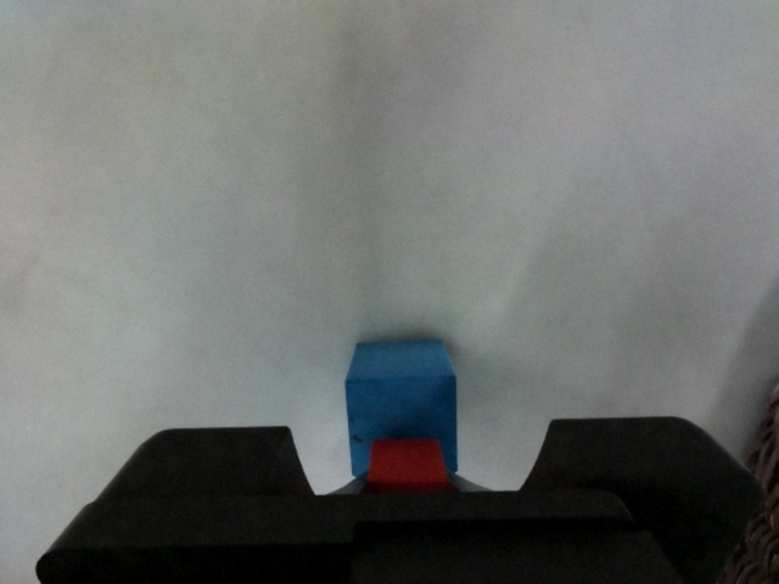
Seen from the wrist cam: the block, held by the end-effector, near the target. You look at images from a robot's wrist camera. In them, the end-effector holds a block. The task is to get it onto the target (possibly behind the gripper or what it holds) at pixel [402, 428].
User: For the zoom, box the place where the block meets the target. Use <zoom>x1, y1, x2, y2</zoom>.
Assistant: <zoom>230, 310, 500, 580</zoom>
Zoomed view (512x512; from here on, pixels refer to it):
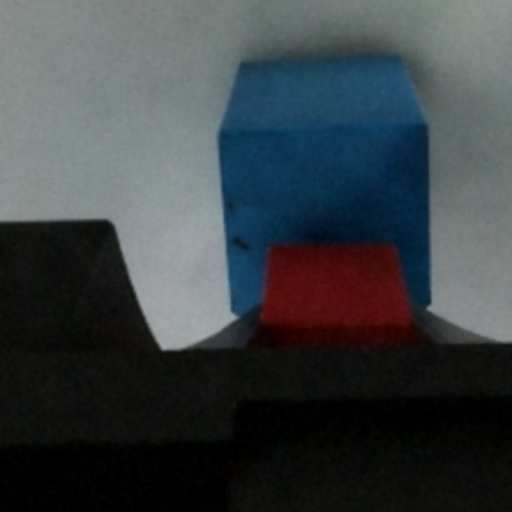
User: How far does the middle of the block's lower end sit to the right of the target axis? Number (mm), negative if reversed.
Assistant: 0.5
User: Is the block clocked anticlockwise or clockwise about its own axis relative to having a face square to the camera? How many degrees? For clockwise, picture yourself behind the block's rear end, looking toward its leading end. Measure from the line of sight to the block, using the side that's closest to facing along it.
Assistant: 2° clockwise
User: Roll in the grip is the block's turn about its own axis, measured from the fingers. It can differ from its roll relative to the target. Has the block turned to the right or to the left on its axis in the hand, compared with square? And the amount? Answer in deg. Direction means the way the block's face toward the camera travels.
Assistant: 1° right
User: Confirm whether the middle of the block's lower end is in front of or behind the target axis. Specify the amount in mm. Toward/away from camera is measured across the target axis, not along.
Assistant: 14.0 mm behind
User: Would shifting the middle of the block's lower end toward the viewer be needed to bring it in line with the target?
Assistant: Yes
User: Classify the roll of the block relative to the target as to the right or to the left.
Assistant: Right
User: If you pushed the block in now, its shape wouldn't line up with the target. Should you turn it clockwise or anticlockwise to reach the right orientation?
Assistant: Turn it anticlockwise.
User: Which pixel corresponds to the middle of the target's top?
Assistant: x=326, y=224
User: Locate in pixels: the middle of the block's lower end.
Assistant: x=332, y=303
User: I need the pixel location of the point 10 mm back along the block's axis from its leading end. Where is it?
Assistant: x=333, y=332
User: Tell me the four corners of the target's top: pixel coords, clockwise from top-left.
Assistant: x=214, y=132, x=429, y=122, x=432, y=311, x=230, y=319
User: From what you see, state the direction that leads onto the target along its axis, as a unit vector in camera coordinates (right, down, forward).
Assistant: [0.01, -0.19, 0.98]
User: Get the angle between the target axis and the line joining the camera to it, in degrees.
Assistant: 32
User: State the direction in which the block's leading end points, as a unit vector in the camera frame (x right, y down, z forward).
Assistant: [0.02, -0.12, 0.99]
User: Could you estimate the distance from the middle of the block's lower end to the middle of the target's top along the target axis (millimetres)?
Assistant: 9.7
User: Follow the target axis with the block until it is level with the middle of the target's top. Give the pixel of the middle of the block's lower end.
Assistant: x=331, y=276
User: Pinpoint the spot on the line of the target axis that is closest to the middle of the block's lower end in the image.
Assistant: x=327, y=248
